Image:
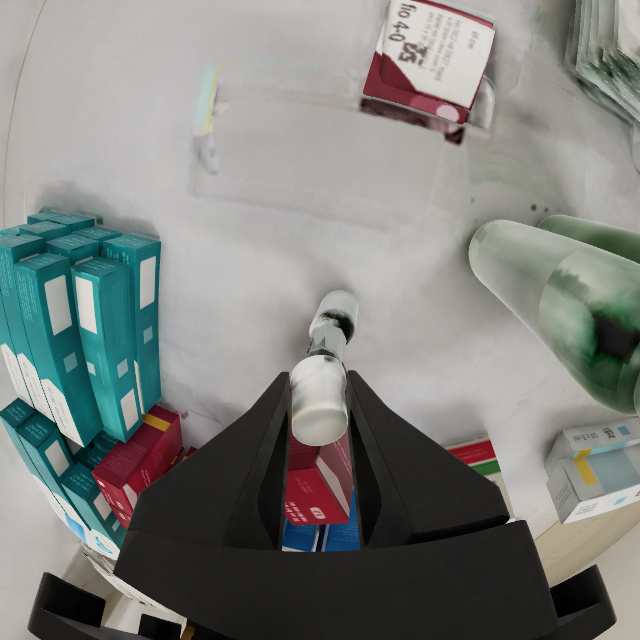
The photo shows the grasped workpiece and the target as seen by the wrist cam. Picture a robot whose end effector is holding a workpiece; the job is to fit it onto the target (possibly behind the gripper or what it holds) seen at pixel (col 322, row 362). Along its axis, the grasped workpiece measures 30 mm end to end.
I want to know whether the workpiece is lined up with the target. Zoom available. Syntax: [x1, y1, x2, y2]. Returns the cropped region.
[250, 310, 390, 450]
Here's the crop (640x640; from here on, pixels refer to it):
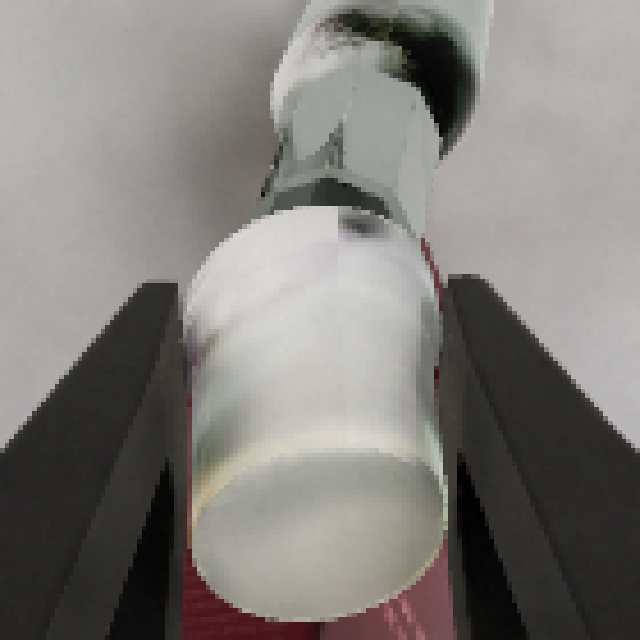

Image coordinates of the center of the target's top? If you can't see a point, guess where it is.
(330, 241)

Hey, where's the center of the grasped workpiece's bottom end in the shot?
(308, 305)

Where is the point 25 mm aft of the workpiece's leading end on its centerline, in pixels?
(316, 497)

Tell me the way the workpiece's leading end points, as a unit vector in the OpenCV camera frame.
[-0.03, -0.40, 0.92]

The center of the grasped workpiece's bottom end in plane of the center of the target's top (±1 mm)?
no

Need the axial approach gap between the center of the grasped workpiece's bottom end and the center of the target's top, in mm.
17 mm

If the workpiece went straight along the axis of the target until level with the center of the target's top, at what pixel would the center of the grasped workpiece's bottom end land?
(338, 210)

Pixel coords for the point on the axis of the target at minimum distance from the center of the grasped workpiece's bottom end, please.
(299, 338)

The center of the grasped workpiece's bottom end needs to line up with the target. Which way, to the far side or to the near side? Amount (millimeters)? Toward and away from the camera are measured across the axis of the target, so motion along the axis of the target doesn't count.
far side, 4 mm

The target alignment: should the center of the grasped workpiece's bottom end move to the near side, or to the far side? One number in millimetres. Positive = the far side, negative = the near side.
4

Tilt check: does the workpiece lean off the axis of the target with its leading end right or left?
left

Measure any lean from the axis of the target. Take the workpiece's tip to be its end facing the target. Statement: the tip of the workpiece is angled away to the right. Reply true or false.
false

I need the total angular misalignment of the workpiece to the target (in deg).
11°
